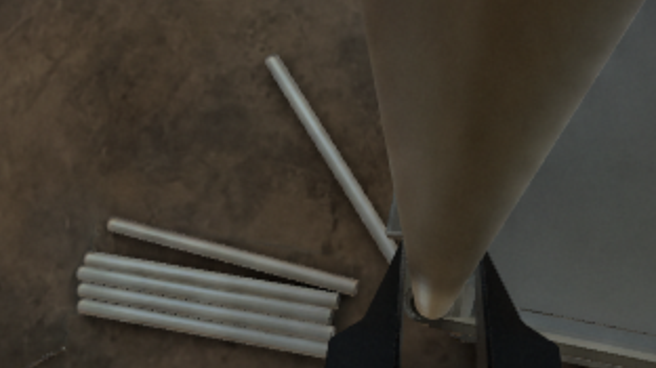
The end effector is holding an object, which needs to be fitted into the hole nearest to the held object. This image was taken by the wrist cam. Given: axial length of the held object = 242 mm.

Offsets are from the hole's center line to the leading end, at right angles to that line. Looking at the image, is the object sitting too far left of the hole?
No
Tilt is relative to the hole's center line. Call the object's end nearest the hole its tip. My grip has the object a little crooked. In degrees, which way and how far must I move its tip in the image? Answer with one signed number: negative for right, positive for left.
-6°
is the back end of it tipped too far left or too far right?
right
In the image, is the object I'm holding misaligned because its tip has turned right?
No
